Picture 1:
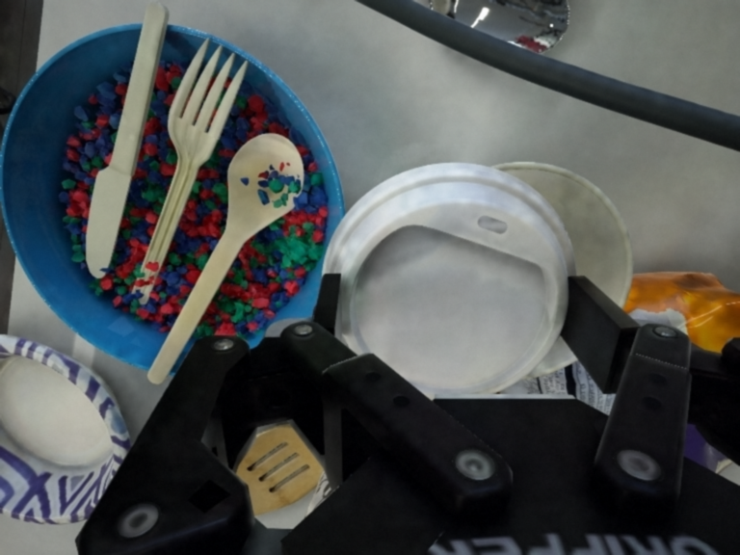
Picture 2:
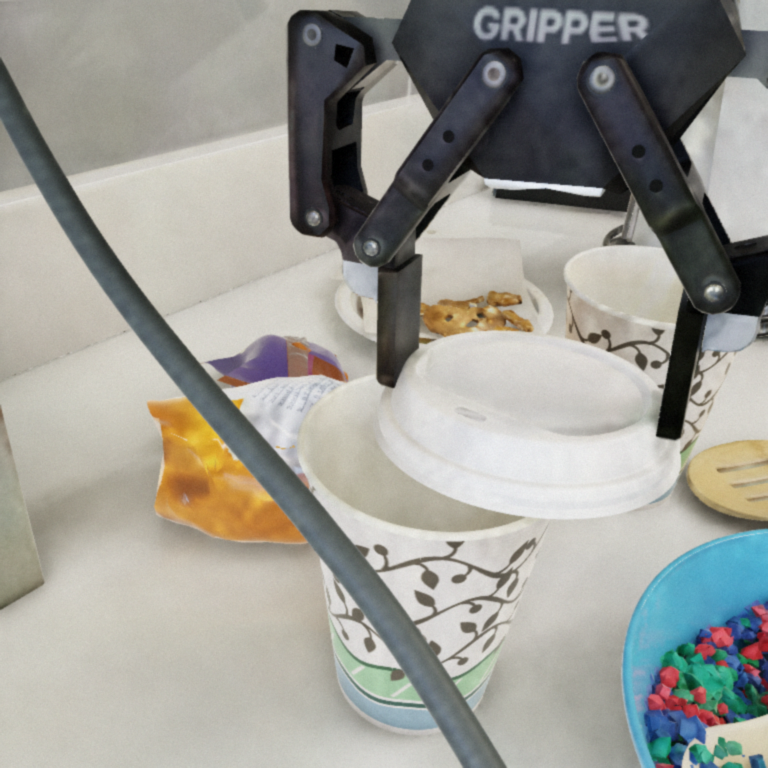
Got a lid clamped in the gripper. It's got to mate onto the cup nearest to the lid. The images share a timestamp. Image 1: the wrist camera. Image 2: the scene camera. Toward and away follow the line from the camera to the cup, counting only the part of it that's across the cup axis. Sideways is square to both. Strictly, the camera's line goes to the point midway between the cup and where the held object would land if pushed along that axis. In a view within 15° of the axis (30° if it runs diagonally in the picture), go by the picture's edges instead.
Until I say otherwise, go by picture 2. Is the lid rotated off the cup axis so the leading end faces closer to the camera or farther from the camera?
Closer
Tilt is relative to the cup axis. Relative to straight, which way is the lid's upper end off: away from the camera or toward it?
Its upper end is off away from the camera.
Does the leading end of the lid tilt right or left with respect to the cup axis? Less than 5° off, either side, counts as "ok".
ok
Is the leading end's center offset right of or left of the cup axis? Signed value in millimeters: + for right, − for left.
+26
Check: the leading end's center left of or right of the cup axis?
Right
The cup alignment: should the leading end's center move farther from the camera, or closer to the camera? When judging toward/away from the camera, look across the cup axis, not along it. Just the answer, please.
Farther
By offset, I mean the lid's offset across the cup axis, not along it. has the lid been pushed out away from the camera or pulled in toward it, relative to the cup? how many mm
pulled in toward the camera, 5 mm
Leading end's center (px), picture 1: (446, 289)
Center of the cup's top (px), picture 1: (513, 279)
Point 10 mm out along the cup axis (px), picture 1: (519, 287)
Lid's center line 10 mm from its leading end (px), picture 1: (449, 301)
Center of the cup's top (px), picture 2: (435, 440)
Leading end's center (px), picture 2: (523, 429)
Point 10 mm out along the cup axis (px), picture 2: (438, 414)
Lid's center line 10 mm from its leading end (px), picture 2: (528, 400)
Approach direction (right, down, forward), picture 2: [-0.05, 0.84, 0.54]
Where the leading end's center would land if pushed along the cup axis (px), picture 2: (518, 461)
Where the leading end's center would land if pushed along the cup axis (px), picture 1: (443, 279)
